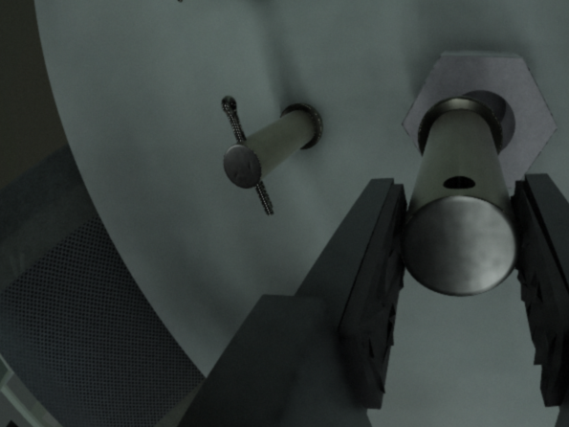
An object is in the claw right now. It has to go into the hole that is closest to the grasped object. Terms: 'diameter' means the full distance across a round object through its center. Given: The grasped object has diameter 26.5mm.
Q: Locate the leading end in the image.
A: (460, 136)
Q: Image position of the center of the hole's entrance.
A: (480, 124)
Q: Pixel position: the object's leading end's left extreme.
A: (418, 136)
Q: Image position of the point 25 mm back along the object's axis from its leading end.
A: (460, 163)
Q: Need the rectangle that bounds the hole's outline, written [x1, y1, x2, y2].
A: [445, 90, 515, 157]
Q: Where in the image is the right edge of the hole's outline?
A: (515, 125)
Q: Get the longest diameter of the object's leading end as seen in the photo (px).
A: 83
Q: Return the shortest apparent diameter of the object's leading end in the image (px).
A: 79
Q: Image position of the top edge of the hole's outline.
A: (481, 90)
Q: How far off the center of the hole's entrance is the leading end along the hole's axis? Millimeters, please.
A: Hard to tell from nearly end-on: probably 28 to 44 mm. A side view would help.
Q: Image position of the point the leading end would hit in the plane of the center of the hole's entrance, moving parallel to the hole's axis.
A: (461, 115)
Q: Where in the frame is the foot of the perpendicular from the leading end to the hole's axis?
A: (484, 147)
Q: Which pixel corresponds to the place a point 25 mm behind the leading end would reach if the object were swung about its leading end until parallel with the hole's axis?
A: (459, 163)
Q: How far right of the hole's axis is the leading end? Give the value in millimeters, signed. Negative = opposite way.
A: -8
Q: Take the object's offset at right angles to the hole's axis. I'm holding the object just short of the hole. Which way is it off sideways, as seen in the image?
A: Left.
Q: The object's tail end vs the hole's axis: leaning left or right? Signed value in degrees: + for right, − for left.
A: 1
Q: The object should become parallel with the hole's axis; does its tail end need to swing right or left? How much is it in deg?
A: 1° left
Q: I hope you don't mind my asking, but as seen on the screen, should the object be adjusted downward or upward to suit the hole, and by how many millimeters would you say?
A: Downward, 4 mm
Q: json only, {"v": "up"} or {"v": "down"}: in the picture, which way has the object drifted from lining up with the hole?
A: {"v": "up"}
